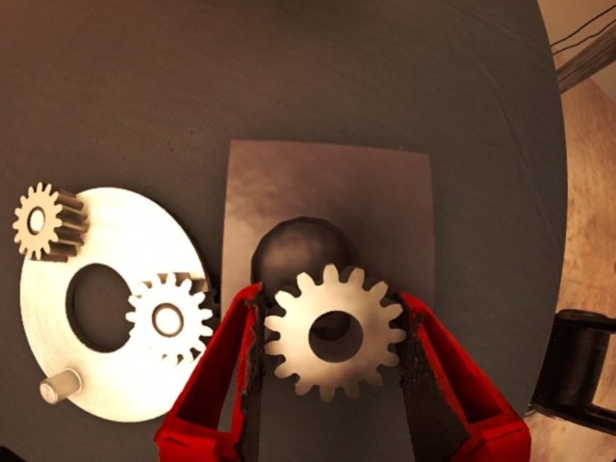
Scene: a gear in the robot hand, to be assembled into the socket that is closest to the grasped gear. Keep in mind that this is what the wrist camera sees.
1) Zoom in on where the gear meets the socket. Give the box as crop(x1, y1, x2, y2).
crop(120, 132, 450, 462)
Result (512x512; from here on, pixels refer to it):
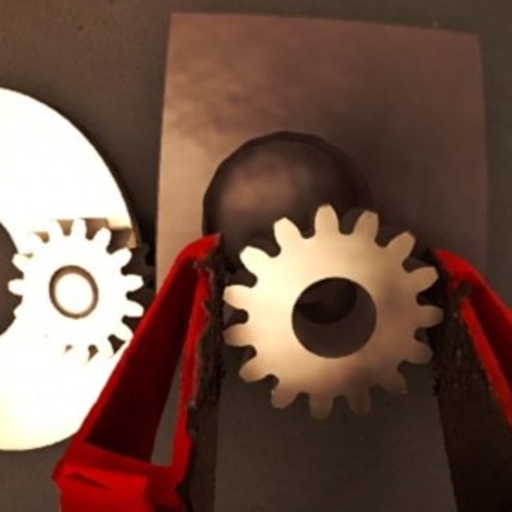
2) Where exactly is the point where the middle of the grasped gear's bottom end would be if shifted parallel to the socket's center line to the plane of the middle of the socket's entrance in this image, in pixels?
(315, 285)
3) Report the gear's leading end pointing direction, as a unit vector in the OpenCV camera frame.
[0.01, 0.11, 0.99]
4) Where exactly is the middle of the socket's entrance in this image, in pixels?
(289, 218)
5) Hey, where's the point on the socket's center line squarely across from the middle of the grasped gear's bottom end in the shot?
(296, 218)
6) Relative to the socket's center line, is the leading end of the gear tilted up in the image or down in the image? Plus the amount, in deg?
Up, 1.2°
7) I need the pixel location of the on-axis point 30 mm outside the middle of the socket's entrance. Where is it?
(305, 218)
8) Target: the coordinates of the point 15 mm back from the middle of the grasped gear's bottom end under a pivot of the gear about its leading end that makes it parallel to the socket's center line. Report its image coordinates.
(338, 305)
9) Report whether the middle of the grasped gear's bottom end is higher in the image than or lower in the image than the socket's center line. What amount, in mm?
Lower, 17.9 mm
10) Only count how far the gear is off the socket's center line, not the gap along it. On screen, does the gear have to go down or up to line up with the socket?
Up
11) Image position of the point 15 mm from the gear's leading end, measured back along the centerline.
(330, 306)
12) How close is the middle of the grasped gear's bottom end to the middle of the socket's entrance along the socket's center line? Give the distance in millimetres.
Hard to tell when looking along the axis: roughly 3 to 17 mm. A side view would help.
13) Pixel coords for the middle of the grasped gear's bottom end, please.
(325, 293)
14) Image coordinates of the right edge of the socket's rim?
(375, 217)
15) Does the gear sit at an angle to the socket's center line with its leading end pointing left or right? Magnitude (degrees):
Right, 6.3°
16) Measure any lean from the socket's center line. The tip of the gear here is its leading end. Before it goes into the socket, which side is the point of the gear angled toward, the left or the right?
It's angled toward the right.
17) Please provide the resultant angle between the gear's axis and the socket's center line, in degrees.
6.5°
